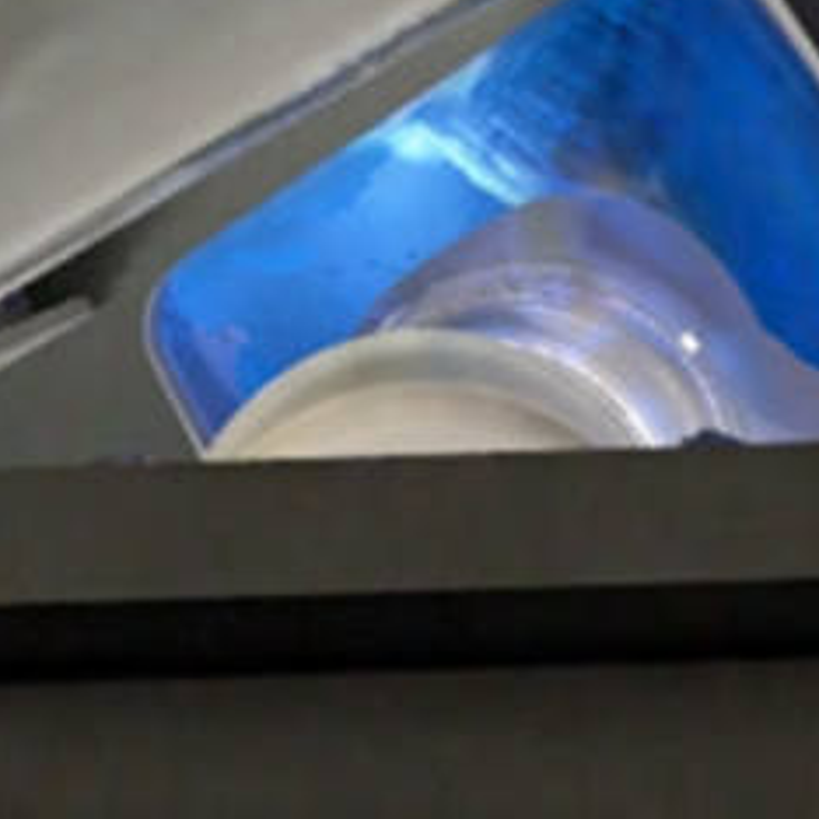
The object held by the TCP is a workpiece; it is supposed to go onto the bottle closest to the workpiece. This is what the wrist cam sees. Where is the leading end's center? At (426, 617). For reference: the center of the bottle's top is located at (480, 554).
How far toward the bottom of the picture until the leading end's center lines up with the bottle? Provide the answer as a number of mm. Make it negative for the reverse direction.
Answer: -3
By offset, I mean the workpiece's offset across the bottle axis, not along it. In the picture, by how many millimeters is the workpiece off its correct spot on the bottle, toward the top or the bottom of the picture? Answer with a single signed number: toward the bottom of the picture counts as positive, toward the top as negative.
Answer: +3 mm
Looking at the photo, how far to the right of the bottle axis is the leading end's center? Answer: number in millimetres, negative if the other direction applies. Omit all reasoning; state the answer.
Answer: -3
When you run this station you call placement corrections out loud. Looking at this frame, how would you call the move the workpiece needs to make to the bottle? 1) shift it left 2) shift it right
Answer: 2
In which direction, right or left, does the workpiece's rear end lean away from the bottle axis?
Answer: Right
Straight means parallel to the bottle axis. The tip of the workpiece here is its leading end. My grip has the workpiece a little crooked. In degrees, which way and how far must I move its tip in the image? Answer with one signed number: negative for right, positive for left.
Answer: -12°
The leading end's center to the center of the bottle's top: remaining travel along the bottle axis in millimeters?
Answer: 7 mm
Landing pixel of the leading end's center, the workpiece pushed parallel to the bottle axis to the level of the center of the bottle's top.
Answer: (442, 593)
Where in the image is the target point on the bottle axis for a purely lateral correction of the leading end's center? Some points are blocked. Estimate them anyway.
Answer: (465, 576)
